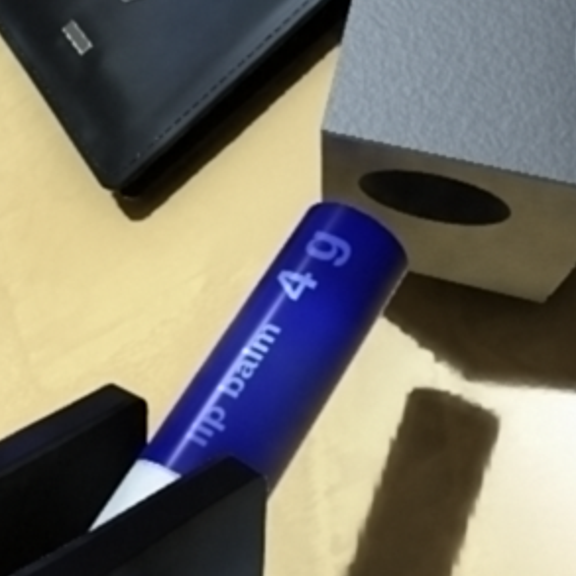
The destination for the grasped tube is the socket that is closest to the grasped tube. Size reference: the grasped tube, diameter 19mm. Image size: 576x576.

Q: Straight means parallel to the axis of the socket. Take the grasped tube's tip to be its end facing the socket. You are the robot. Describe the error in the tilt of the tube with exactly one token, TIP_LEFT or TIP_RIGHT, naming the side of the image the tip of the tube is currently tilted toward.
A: TIP_RIGHT
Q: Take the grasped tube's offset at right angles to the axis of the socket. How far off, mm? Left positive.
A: 11 mm
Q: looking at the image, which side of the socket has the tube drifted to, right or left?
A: left
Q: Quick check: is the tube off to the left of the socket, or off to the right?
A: It's off to the left.
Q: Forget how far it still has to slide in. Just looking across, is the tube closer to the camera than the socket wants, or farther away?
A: farther away
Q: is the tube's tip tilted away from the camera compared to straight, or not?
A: yes
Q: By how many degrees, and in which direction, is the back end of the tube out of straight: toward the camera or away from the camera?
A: 17°, toward the camera
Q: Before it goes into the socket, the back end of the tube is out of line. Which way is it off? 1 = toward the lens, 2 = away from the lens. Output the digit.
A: 1
